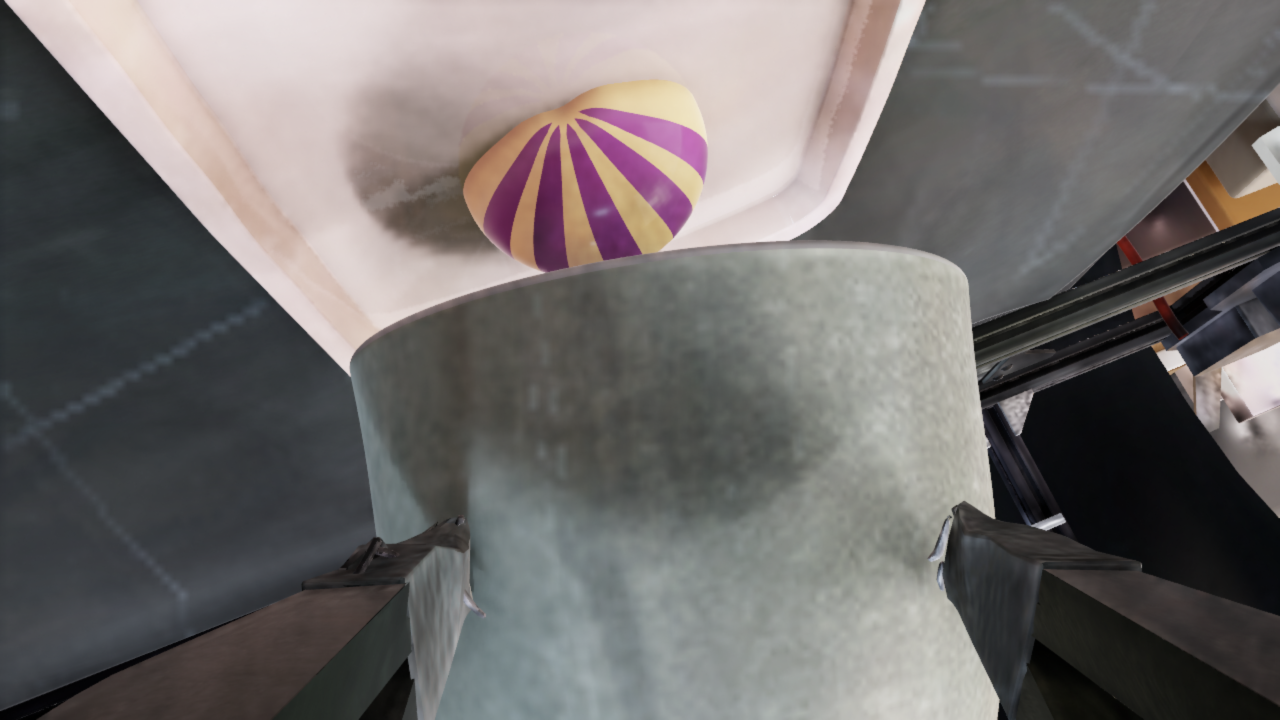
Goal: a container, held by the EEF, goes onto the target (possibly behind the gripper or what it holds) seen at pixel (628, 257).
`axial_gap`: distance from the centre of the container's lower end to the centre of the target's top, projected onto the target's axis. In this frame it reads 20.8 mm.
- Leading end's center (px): [661, 333]
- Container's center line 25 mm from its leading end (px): [677, 452]
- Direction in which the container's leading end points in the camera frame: [-0.13, -0.97, 0.19]
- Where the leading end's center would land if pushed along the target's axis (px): [624, 249]
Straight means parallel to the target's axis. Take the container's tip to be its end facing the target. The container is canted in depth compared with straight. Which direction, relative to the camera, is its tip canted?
Toward the camera
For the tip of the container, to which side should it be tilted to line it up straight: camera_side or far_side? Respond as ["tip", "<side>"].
["tip", "far_side"]
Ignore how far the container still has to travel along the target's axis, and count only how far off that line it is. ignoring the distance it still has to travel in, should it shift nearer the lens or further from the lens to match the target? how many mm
further from the lens, 4.6 mm
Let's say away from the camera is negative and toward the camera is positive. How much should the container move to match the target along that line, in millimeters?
-4.6 mm
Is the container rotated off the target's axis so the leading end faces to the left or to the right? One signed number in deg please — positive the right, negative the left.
15.3
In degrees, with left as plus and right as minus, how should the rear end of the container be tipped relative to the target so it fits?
-15.3°
